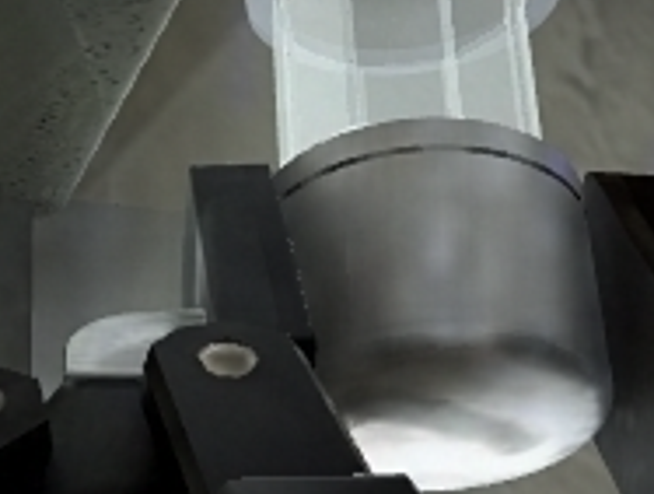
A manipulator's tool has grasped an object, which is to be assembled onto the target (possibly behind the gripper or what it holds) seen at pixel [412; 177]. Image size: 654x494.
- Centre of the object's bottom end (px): (415, 208)
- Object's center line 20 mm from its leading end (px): (435, 400)
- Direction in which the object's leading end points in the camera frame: [0.04, -0.82, 0.58]
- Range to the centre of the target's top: 17.8 cm
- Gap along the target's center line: 4.4 mm
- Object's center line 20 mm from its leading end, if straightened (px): (435, 411)
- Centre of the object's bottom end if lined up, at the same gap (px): (416, 218)
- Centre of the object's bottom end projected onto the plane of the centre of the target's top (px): (411, 166)
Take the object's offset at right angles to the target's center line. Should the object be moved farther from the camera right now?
Yes
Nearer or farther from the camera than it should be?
nearer
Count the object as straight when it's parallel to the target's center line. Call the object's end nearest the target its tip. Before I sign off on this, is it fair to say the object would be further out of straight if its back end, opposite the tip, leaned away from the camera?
No
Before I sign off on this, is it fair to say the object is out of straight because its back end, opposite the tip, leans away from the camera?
No
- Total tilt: 7°
